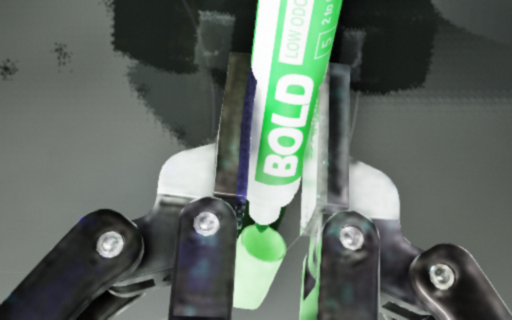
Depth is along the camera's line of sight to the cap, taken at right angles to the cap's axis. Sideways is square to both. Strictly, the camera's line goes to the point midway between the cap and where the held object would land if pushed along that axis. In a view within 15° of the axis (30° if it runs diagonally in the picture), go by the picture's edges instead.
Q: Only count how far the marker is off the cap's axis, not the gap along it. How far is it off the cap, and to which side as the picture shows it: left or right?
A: 2.4 mm to the left
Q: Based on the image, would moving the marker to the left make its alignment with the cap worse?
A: Yes
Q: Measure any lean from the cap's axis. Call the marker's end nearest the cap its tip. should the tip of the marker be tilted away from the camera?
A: no
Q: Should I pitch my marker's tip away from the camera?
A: No.
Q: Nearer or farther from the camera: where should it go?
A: nearer
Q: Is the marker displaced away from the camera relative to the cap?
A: Yes
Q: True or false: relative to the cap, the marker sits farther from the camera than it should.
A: True
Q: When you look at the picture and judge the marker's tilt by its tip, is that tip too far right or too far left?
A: The tip is too far right.
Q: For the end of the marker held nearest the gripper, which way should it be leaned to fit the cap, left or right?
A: right
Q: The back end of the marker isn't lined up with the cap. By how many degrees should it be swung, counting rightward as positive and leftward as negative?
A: +11°
